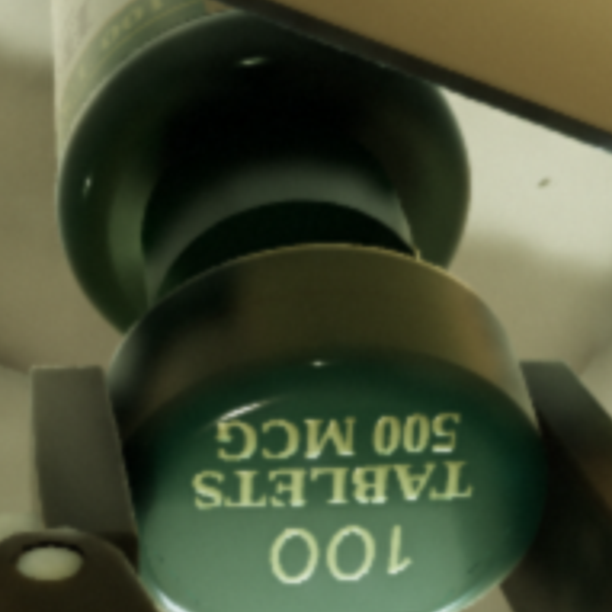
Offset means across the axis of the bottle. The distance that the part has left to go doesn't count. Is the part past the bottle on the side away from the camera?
No
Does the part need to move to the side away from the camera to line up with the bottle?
Yes
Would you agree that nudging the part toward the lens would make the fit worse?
Yes
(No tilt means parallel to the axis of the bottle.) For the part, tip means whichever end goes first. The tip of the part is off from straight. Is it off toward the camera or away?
toward
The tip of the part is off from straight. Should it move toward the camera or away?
away
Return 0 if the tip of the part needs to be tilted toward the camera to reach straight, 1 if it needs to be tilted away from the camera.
1
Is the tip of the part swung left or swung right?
It's swung right.
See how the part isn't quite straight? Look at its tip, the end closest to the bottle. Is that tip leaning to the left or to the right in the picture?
Right
